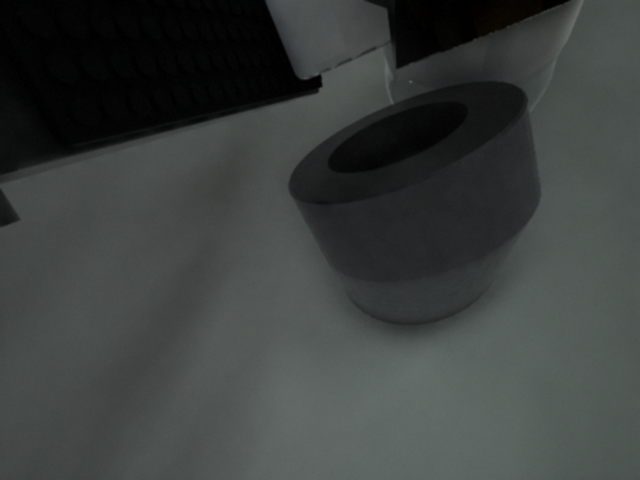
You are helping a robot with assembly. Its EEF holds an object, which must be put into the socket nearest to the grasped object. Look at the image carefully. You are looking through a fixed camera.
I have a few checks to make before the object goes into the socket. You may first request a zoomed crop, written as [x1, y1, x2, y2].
[230, 0, 550, 320]
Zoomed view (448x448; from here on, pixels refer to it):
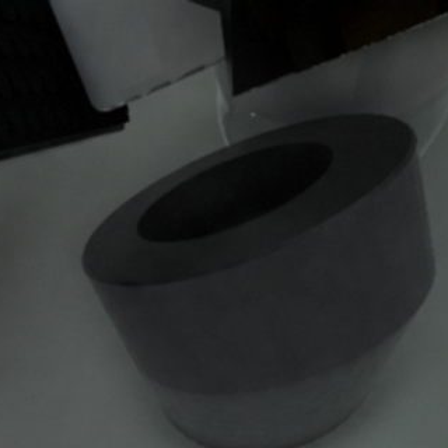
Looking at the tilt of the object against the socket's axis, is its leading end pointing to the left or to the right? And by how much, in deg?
1.5° left
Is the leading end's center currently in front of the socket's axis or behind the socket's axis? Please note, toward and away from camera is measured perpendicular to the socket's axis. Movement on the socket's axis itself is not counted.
in front
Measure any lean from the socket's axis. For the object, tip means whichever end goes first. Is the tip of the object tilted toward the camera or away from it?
toward
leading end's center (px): (191, 72)
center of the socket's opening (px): (227, 189)
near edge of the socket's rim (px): (239, 225)
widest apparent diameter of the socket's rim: 210 px
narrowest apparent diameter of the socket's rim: 64 px
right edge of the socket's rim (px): (329, 147)
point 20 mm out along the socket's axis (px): (189, 78)
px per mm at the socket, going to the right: 5.7
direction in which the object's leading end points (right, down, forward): [0.38, 0.83, 0.40]
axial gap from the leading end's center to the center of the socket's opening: 21 mm
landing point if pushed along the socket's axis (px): (233, 192)
